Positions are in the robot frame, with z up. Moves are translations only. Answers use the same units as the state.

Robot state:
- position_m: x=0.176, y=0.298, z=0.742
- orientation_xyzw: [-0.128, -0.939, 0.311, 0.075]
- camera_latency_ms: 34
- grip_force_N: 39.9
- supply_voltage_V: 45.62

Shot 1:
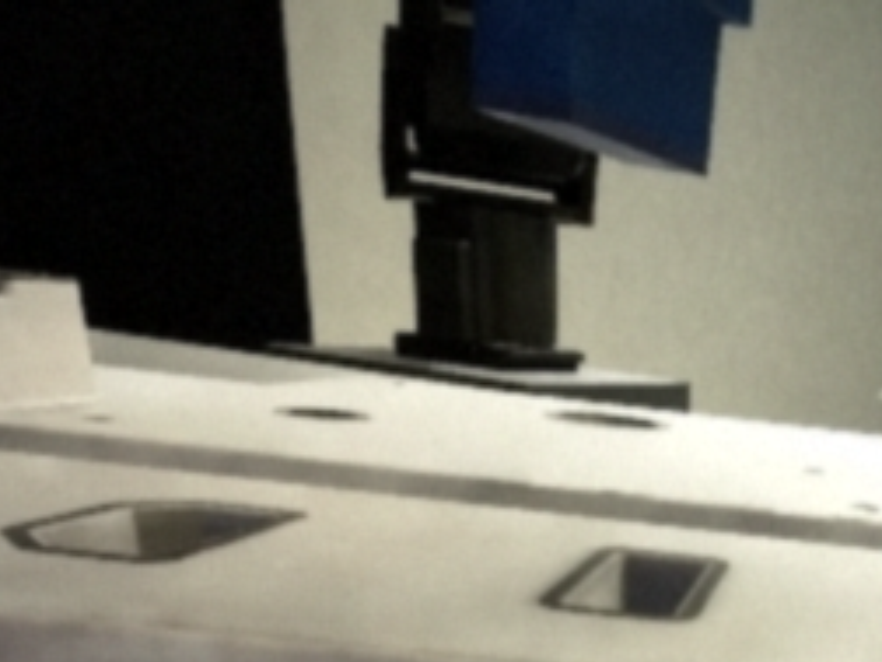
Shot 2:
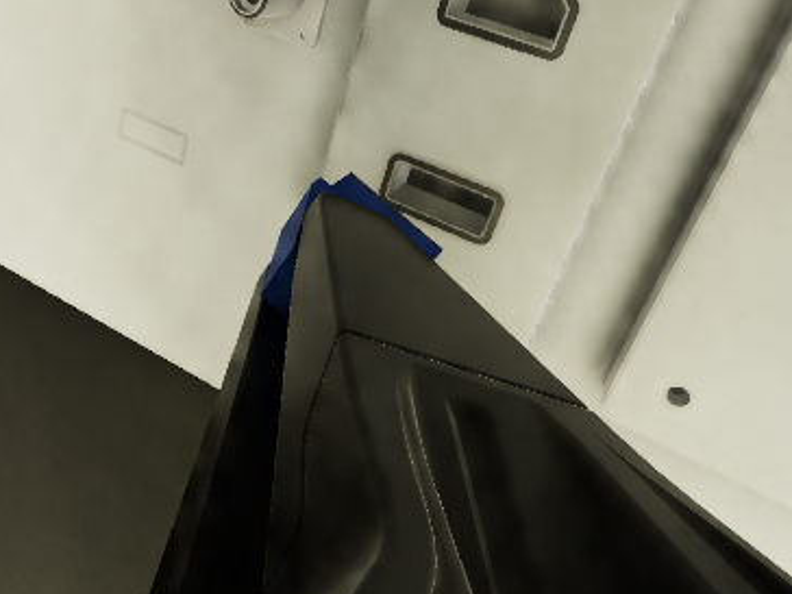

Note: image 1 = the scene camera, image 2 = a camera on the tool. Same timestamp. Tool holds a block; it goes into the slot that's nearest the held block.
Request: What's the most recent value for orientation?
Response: [-0.128, -0.939, 0.311, 0.075]

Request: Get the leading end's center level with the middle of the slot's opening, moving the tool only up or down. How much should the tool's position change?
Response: x=0.000, y=0.000, z=-0.028
